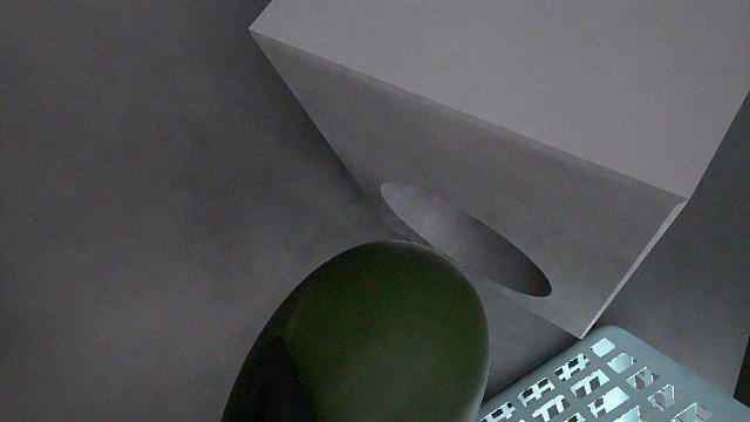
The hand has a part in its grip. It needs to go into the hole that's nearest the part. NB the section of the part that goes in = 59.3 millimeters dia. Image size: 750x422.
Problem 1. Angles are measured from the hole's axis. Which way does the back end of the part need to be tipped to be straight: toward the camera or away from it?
The back end needs to be tipped toward the camera.
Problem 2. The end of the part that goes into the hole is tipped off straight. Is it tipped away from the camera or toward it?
toward
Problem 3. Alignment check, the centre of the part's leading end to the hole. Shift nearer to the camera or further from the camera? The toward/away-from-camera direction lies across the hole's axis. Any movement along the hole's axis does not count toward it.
Further
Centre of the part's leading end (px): [443, 256]
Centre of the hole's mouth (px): [459, 241]
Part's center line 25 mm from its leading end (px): [397, 325]
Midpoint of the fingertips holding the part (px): [349, 371]
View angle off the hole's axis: 77 degrees
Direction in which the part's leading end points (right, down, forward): [0.56, -0.82, 0.09]
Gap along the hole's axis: 8 mm
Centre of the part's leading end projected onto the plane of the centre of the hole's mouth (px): [458, 233]
